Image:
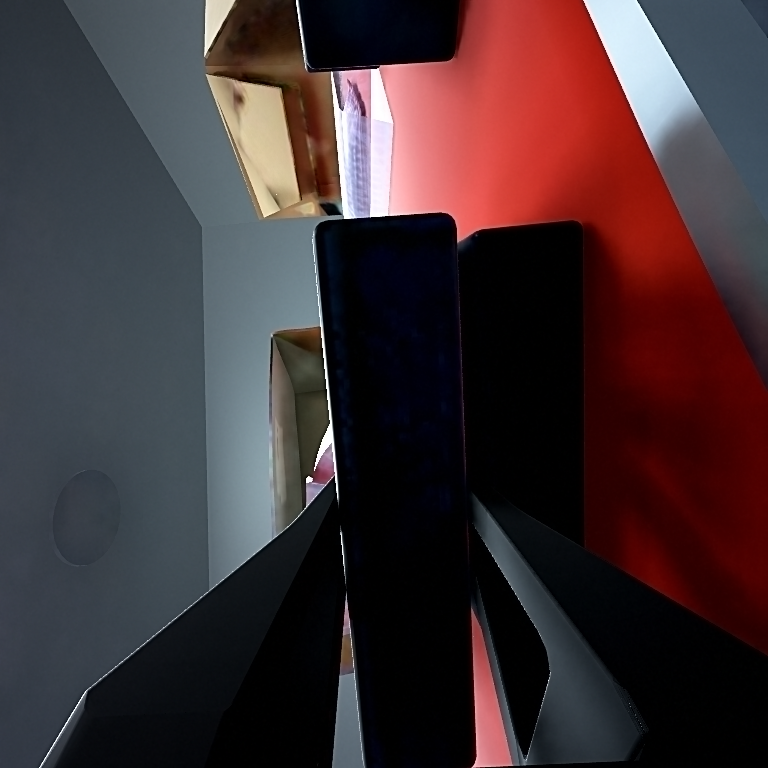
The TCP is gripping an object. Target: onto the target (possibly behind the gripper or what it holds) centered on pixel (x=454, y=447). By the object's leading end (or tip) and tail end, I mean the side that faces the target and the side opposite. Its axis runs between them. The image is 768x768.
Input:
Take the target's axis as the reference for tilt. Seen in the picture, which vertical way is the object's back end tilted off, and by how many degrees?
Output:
Up, 5°

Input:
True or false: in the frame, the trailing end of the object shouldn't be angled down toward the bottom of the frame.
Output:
False

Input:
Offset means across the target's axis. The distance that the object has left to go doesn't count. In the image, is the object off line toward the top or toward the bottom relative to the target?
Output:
Toward the bottom

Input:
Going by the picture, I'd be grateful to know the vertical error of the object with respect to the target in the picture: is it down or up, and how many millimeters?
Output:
Down, 8.7 mm

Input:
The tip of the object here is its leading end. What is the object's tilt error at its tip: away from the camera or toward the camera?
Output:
The tip is off by 4° toward the camera.

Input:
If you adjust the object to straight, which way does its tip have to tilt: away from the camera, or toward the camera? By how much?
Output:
Away from the camera, 4 degrees

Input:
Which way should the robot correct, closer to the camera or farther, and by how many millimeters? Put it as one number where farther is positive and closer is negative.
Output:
+18.4 mm
